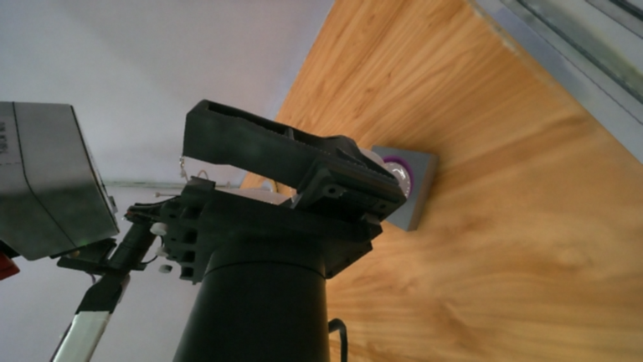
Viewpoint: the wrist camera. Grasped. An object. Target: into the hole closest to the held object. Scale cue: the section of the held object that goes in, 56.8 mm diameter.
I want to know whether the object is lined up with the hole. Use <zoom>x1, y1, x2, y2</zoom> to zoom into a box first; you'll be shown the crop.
<zoom>320, 120, 450, 250</zoom>
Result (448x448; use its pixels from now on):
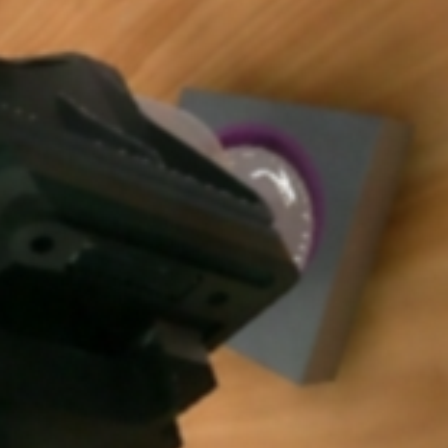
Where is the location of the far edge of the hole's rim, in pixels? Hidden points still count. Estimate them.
(174, 208)
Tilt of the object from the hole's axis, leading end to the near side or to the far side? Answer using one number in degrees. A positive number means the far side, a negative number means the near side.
-2
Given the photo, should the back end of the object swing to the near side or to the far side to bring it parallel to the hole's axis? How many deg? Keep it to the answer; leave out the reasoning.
Near side, 2°
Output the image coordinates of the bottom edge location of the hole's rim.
(230, 293)
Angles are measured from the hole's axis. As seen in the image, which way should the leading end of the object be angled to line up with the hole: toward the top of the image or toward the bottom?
top
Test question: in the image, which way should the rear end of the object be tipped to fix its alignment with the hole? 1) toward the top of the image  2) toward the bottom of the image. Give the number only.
2
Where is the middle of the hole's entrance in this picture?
(237, 212)
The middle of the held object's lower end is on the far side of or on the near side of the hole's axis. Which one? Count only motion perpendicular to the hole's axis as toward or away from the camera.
Near side
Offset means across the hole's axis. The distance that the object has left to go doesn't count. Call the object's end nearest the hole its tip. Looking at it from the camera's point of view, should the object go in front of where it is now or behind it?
behind
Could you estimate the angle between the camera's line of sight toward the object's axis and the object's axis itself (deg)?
38°
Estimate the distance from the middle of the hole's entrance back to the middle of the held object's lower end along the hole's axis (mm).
15.2 mm
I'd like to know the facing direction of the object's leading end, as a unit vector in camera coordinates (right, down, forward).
[0.84, 0.11, 0.54]
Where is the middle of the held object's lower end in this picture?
(239, 228)
